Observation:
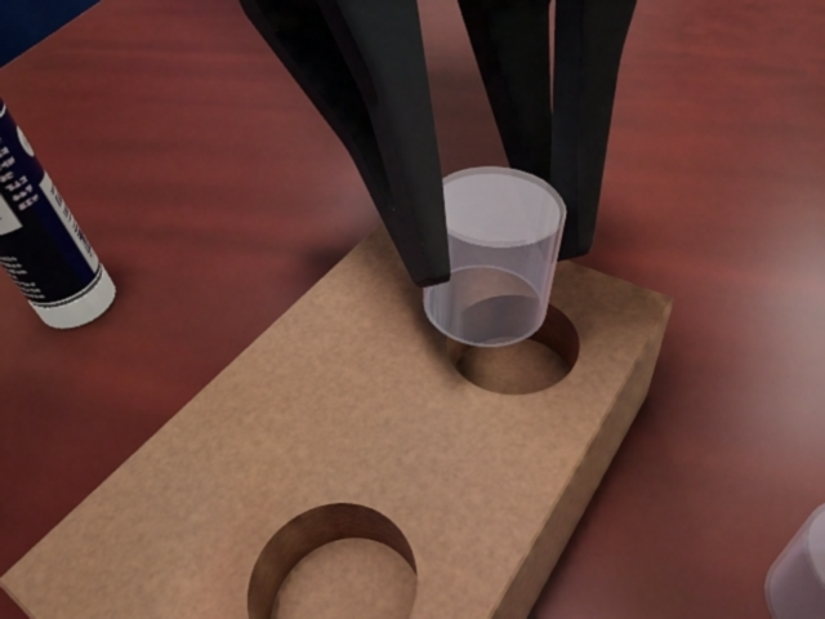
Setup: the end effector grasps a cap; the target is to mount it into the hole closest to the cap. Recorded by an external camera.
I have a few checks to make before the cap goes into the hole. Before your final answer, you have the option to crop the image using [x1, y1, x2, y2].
[380, 150, 660, 430]
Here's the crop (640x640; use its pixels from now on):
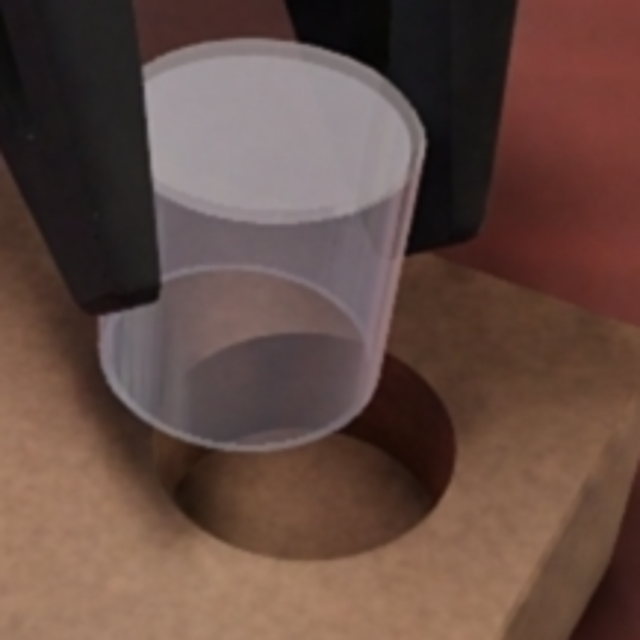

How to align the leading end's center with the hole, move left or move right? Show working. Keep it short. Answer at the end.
Leading end at x=238, y=351, hole at x=301, y=438
Gap along the axis ≈ 12.0 mm
Pushed straight in, it lands at x=240, y=438
Its miss has a component of 61.4 px left
Scale that way ≈ 10.57 px/mm
Offset = 61.4 / 10.57 = 5.8 mm
Answer: Right

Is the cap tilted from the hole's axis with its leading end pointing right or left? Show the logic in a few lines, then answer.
Leading end at x=238, y=351
20 mm back along its center line: x=258, y=168
If it were straight, that would be at x=235, y=177
The difference has a component of 23.3 px right
At about 12.56 px/mm, that's 23.3 / 12.56 = 1.9 mm
Its rear end leans asin(1.9 / 20) = 5° that way, so its leading end points left
Answer: Left

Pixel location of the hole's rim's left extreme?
x=152, y=437

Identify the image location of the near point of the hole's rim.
x=303, y=561

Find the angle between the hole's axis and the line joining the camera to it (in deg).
41°

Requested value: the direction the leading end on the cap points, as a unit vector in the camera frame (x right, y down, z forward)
[0.00, 0.73, 0.69]

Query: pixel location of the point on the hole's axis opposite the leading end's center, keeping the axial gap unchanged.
x=304, y=351
